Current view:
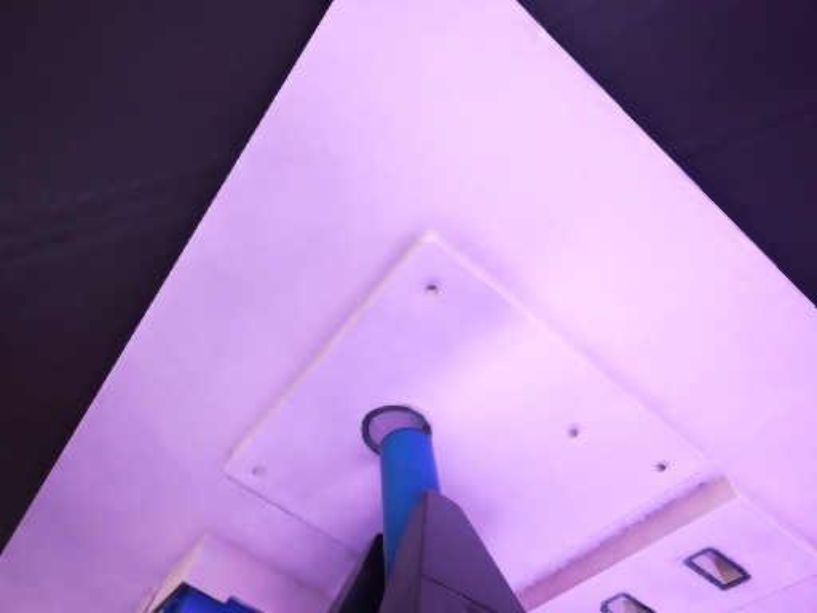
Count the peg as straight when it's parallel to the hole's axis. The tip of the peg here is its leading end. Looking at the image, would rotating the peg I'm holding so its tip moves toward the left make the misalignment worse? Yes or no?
Yes
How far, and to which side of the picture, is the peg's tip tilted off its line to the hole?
10° to the left
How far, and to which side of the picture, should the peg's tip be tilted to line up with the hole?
10° to the right
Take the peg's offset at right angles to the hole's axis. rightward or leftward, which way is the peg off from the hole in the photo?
rightward
